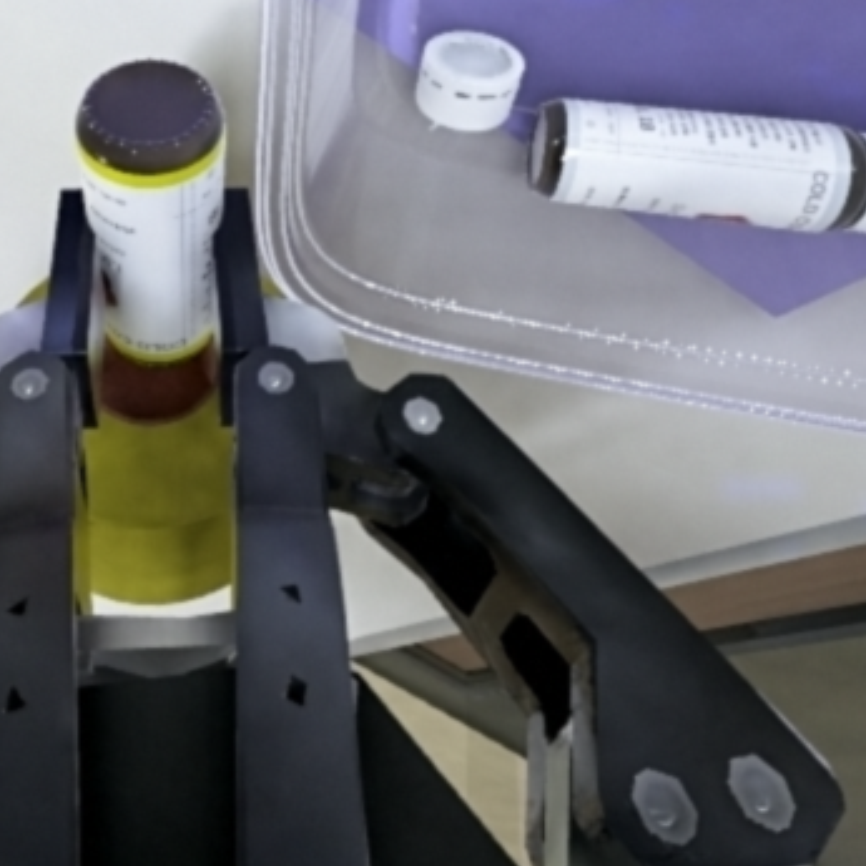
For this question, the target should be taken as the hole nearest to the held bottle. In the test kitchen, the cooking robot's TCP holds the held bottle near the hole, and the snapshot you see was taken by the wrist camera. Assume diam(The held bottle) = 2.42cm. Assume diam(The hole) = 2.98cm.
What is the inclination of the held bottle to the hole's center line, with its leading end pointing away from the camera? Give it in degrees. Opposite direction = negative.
+6

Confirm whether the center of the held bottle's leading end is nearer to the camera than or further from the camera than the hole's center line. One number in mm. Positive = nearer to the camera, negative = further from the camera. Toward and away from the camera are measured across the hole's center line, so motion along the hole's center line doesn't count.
+2.3

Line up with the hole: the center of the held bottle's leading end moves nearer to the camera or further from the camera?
further

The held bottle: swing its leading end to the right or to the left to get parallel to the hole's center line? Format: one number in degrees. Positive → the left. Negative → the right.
0
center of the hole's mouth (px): (152, 361)
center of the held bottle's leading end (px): (161, 336)
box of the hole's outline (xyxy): [87, 310, 216, 420]
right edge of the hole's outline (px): (216, 357)
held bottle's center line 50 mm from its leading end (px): (153, 185)
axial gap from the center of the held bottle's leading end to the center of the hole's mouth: 12.1 mm
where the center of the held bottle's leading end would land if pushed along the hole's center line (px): (162, 369)
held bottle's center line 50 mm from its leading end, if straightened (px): (154, 164)
